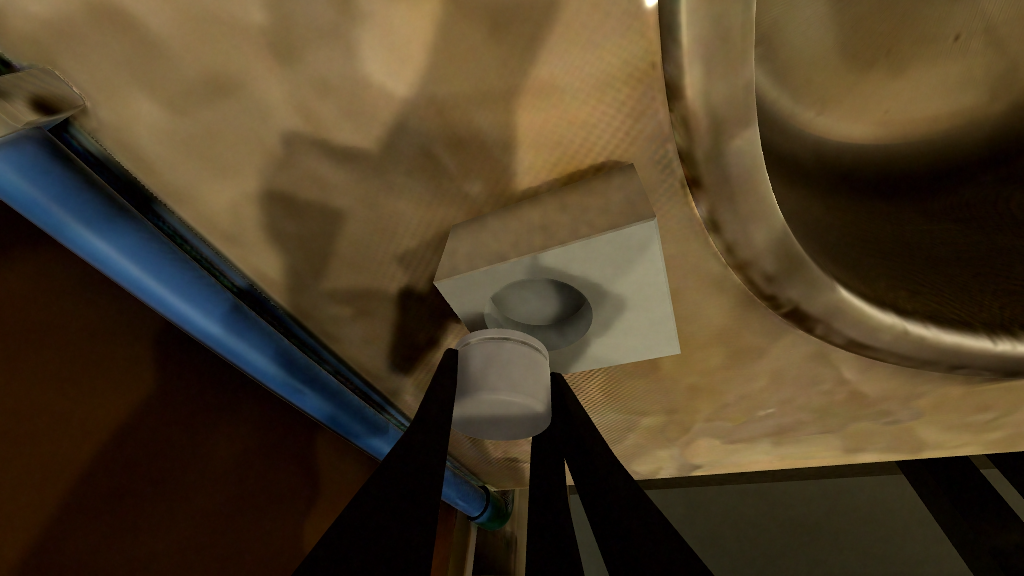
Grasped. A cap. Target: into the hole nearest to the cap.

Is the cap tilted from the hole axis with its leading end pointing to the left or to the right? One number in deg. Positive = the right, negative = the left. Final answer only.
-2
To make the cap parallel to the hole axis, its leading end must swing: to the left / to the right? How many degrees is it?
right, 2 degrees
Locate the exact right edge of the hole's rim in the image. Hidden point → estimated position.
[592, 322]
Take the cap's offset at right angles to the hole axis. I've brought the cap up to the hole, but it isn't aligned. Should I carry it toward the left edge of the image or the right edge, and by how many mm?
The right edge, 11.2 mm
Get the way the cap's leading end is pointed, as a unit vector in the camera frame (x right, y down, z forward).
[0.04, -0.73, 0.68]
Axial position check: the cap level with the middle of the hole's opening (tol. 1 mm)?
no
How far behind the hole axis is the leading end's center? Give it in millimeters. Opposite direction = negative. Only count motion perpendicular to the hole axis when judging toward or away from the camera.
7.6
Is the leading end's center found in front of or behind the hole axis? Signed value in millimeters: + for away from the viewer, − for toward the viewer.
7.6
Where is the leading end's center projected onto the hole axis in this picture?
[537, 343]
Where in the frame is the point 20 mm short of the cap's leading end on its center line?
[496, 417]
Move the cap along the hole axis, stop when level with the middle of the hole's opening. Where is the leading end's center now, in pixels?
[503, 331]
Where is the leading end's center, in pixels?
[500, 356]
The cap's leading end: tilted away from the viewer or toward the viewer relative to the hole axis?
toward
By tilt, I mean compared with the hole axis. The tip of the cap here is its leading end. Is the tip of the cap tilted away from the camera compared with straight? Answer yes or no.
no
